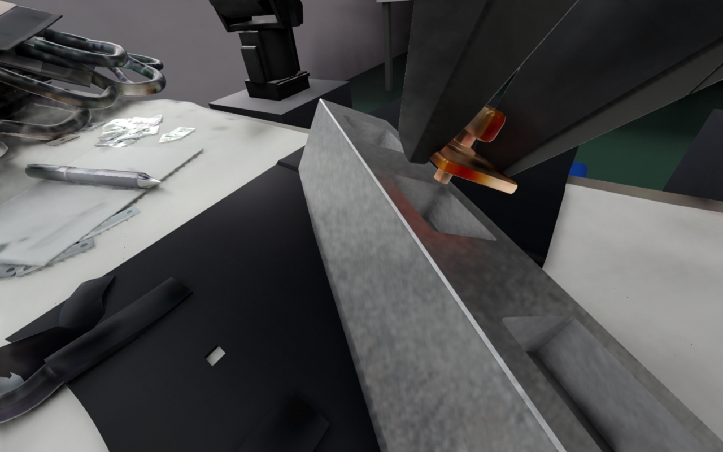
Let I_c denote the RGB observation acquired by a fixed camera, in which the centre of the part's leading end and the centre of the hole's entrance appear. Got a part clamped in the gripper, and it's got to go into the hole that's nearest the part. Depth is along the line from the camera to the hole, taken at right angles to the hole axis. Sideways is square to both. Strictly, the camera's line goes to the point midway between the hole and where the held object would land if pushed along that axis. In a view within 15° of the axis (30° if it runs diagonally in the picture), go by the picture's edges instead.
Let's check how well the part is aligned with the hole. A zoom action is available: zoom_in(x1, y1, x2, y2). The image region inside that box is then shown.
zoom_in(300, 0, 560, 260)
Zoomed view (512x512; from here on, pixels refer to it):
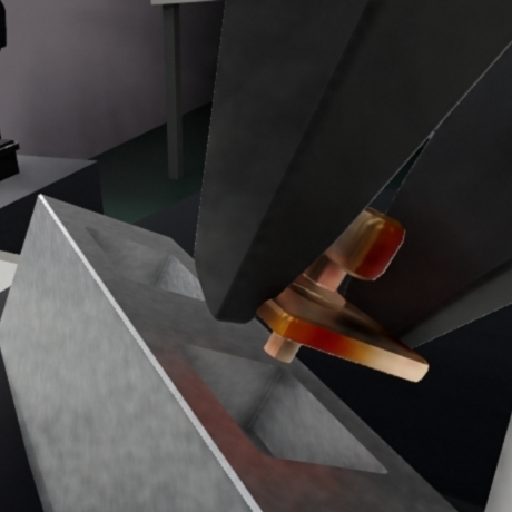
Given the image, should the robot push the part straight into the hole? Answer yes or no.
No. Turn the part 7° counterclockwise, as seen from its tail end. Shift the part 2.9 mm right and 1.8 mm to the far side. Then slide it straight in.
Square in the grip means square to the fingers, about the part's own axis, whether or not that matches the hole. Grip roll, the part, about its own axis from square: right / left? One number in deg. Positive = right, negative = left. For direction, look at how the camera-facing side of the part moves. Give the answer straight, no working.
-6
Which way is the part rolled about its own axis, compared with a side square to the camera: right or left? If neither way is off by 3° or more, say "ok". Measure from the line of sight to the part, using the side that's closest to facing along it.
Right
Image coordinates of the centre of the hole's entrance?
[275, 403]
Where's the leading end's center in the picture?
[277, 354]
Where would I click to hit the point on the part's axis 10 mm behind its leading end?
[320, 280]
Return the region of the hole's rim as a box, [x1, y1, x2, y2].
[172, 340, 392, 475]
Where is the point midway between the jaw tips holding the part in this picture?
[296, 308]
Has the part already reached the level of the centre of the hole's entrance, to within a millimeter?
No
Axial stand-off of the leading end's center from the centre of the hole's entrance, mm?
6.3 mm
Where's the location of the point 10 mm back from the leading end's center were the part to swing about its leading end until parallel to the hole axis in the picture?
[320, 280]
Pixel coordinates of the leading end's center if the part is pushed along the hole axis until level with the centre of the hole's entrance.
[253, 396]
